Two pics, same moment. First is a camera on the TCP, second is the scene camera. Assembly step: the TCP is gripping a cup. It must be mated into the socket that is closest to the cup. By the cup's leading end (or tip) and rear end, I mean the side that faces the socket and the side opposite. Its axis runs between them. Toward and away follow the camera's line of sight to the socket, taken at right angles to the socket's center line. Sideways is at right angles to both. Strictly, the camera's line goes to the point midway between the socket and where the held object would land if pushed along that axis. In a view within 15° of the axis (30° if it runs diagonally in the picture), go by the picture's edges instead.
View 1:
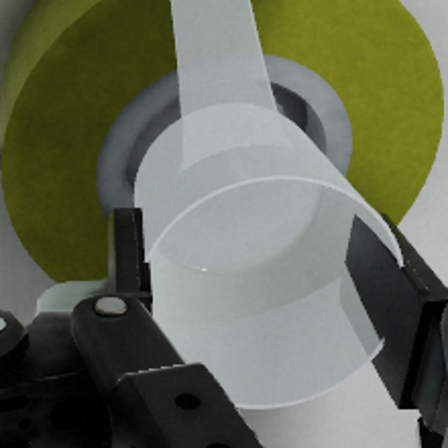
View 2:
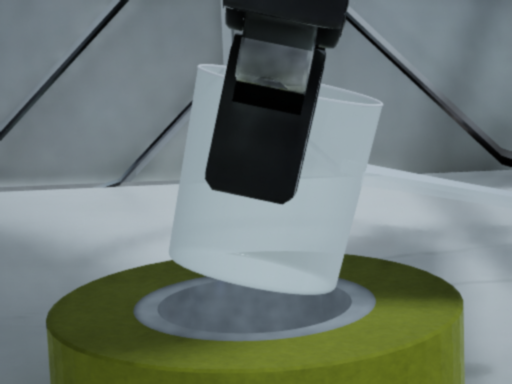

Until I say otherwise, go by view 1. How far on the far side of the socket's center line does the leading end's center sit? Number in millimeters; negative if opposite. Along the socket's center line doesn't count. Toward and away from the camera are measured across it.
0.0
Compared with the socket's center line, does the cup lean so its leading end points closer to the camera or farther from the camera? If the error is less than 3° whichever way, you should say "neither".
Farther
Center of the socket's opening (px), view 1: x=224, y=170
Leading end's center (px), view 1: x=227, y=192
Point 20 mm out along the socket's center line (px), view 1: x=245, y=223
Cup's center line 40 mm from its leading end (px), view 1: x=260, y=277
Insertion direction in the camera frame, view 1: [-0.11, -0.63, 0.77]
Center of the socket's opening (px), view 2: x=254, y=304
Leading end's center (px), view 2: x=251, y=272
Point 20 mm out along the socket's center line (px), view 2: x=251, y=227
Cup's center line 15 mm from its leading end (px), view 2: x=263, y=214
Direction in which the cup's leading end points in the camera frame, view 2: [-0.20, 0.97, 0.13]
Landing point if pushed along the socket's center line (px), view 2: x=252, y=302
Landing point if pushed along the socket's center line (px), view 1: x=220, y=172
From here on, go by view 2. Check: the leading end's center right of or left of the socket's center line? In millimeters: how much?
Left, 0.4 mm
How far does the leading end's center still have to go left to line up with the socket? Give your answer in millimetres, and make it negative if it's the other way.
-0.4
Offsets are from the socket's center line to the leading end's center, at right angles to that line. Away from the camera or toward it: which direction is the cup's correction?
Toward the camera.
